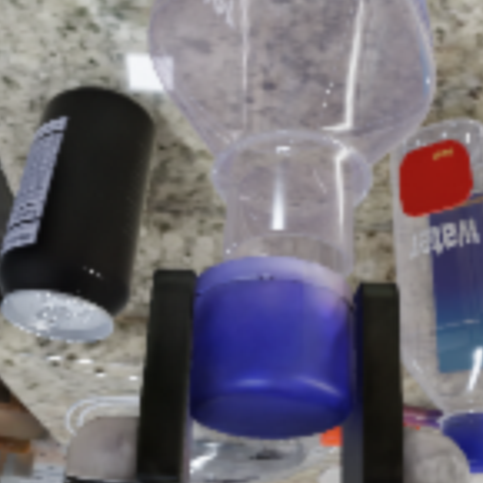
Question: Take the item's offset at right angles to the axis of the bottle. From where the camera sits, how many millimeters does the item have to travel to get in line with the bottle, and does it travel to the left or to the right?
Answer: 2.9 mm, to the right

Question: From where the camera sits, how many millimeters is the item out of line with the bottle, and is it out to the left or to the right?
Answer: 2.9 mm, to the left

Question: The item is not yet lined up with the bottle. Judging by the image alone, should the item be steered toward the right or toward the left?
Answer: Toward the right

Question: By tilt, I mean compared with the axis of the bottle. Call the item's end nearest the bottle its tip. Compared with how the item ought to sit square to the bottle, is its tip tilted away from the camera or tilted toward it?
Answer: Away from the camera

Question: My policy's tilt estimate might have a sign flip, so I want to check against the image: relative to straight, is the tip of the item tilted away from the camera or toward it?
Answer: The tip is tilted away from the camera.

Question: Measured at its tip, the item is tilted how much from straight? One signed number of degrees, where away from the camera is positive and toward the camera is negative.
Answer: +4°
